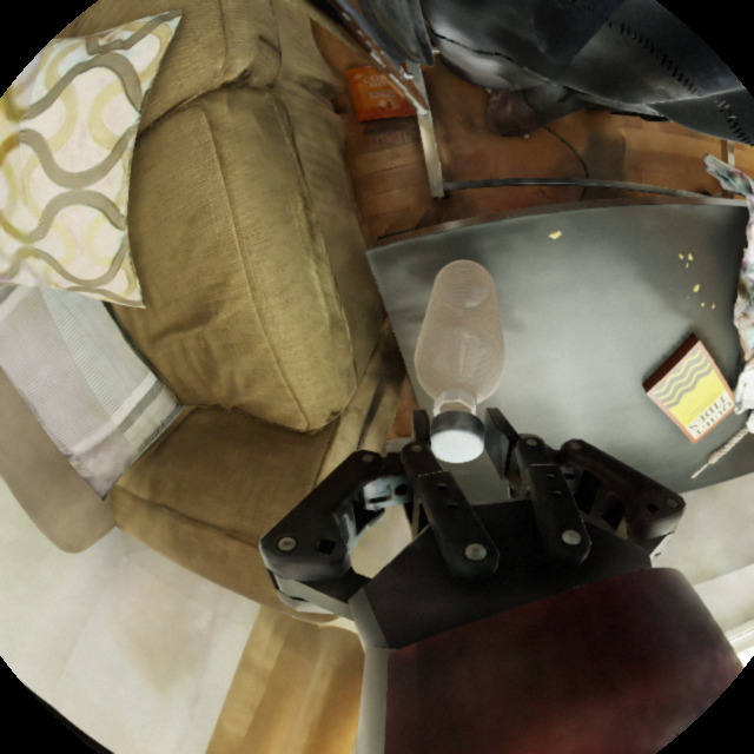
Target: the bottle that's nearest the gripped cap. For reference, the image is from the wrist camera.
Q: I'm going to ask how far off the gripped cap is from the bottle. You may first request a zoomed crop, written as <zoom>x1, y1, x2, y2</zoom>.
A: <zoom>410, 370, 530, 490</zoom>
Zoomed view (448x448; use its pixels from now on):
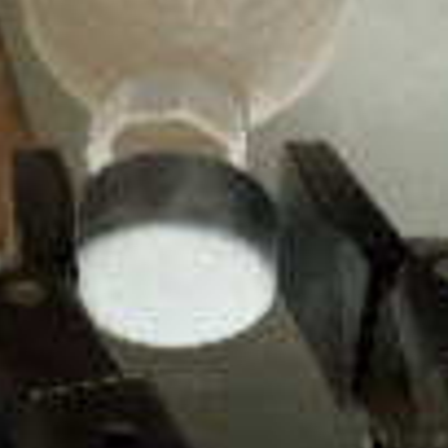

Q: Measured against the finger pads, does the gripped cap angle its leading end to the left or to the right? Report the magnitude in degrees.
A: 12.0° right

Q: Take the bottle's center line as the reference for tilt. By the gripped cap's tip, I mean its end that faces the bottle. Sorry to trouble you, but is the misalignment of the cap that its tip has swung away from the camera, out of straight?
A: No

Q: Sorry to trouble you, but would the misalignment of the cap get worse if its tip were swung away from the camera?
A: No

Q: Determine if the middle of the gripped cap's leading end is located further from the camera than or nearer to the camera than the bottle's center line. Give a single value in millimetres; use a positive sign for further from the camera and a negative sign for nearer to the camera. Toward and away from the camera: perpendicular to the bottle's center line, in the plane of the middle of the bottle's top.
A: -0.1

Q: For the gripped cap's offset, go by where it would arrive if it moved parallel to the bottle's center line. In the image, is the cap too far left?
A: No

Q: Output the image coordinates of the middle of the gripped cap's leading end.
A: (174,218)

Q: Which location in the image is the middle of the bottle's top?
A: (165,170)

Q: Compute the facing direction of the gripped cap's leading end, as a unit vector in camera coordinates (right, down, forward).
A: [0.24, -0.67, 0.71]

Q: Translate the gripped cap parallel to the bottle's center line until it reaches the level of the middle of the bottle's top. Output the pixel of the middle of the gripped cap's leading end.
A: (178,171)
